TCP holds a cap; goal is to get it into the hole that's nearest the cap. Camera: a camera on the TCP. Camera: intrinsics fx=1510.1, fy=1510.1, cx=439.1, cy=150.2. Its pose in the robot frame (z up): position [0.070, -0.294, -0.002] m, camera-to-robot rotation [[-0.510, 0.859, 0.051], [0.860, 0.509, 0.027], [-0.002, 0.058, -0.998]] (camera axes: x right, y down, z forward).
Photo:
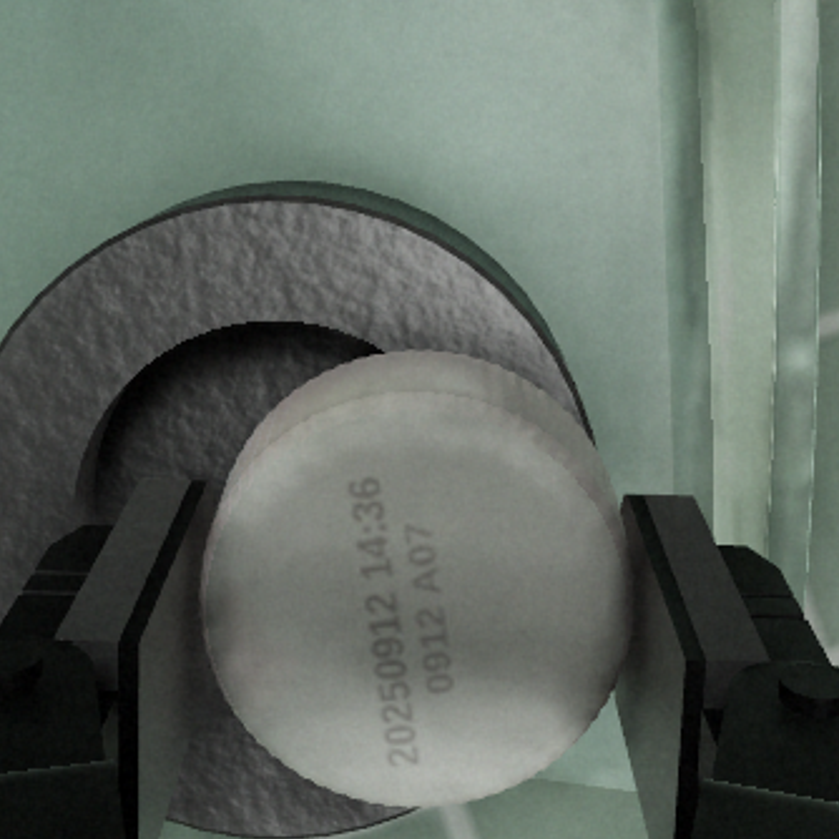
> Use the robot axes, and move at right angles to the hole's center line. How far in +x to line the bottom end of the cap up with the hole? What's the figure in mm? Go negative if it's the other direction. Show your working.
Move right ≈ -15.0 mm, along [-0.33, 0.94, 0.00]
Move away from the camera ≈ 1.8 mm, along [0.94, 0.33, 0.00]
x: -15.0 × -0.33 + 1.8 × 0.94 = 6.6 mm
So: +6.6

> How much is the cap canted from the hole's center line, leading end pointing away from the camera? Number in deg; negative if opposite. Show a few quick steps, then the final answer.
If it were straight, the cap would be seen about 18° from end-on
It's seen about 23° from end-on
Its rear end leans 23 - 18 = 5° away from the camera, so its leading end points toward the camera
So: -5

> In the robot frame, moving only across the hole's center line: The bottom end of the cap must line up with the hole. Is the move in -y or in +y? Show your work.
Move right ≈ -15.0 mm, along [-0.33, 0.94, 0.00]
Move away from the camera ≈ 1.8 mm, along [0.94, 0.33, 0.00]
y: -15.0 × 0.94 + 1.8 × 0.33 = -13.5 mm
So: -y

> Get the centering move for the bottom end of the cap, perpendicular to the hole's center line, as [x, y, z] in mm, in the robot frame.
[6.6, -13.6, 0.0]

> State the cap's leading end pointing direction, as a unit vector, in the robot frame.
[-0.08, -0.04, -1.00]

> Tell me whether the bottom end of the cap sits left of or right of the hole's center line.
Right

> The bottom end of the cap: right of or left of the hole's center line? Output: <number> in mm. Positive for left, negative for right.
-15.0

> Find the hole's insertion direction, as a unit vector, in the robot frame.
[0.00, 0.00, -1.00]
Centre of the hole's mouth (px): [276, 523]
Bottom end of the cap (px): [419, 543]
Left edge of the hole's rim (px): [75, 482]
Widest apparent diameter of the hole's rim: 408 px
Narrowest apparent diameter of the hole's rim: 398 px
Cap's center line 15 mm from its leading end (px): [416, 609]
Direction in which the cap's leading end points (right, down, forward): [0.01, -0.15, 0.99]
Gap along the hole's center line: 3.1 mm
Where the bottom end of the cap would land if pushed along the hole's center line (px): [420, 534]
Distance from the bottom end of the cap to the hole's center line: 15.1 mm
